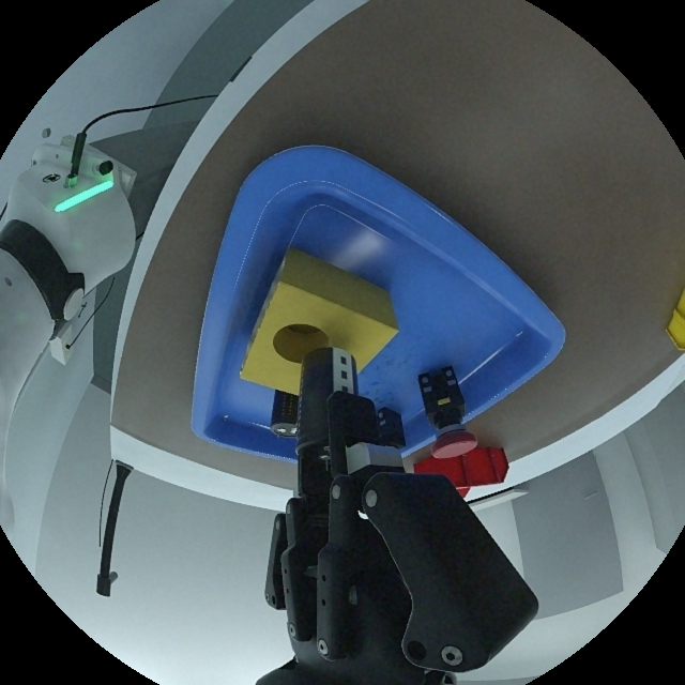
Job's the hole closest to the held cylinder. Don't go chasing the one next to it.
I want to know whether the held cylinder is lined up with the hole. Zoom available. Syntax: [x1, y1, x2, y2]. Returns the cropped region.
[220, 290, 420, 490]
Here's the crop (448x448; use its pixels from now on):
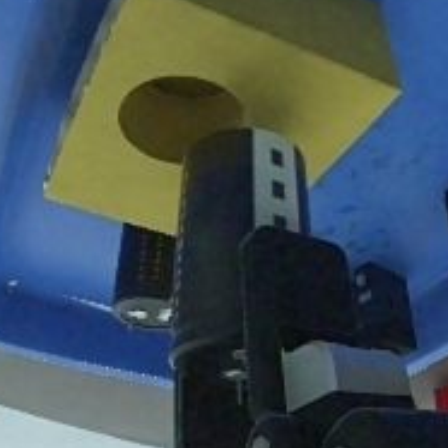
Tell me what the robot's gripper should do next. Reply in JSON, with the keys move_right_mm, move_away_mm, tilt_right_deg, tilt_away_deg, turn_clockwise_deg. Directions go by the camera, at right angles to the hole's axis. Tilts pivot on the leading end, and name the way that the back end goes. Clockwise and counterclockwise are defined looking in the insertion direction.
{"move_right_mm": -16.0, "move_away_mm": -0.9, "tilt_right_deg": 0, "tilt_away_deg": 0, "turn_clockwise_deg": 0}
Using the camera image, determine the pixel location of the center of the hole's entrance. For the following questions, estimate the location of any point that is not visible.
[182, 123]
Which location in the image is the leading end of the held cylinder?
[244, 166]
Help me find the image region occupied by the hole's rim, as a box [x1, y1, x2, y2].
[118, 75, 248, 165]
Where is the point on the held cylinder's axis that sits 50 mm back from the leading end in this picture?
[245, 358]
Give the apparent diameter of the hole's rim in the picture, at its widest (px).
131 px
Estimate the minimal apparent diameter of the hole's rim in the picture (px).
88 px
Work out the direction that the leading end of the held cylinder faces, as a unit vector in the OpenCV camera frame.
[-0.03, -0.72, 0.69]
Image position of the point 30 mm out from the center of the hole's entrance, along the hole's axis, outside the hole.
[173, 220]
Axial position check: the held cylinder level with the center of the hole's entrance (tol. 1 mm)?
No
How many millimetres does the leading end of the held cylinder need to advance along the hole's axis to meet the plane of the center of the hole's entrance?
12.3 mm
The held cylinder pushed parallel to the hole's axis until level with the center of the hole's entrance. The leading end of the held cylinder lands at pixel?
[244, 129]
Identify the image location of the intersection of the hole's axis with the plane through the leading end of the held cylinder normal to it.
[179, 160]
